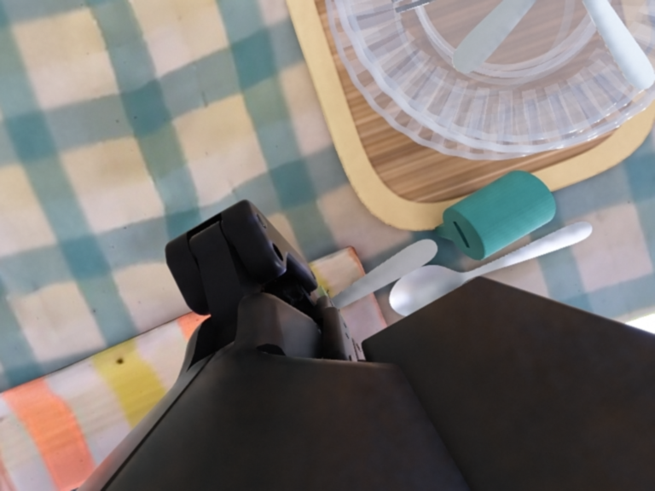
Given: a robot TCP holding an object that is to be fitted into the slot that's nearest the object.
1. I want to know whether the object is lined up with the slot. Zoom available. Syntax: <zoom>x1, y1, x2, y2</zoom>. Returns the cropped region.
<zoom>350, 170, 490, 310</zoom>
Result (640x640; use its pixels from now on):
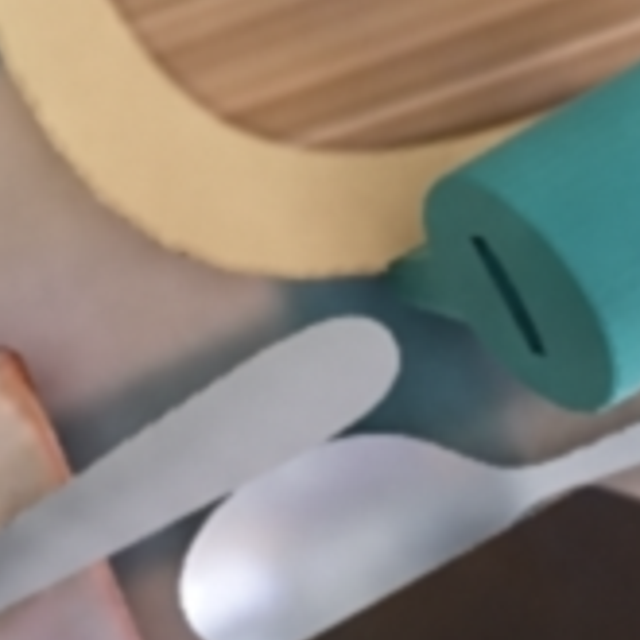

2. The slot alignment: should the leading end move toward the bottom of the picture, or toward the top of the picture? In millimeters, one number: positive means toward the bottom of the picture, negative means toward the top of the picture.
+3.0

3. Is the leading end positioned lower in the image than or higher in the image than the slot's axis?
higher

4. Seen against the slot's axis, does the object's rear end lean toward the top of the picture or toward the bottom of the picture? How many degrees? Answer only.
up, 0.3°

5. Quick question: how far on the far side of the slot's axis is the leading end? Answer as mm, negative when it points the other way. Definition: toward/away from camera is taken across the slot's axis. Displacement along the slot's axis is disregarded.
-1.6

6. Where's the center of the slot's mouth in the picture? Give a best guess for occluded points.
(510, 296)

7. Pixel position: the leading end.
(392, 339)

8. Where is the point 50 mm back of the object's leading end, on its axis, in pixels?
(83, 516)

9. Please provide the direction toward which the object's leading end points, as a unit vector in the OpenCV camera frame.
[0.87, -0.50, 0.00]

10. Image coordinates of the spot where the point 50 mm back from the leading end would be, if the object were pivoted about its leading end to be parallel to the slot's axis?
(84, 518)

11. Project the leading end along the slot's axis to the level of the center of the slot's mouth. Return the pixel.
(502, 276)
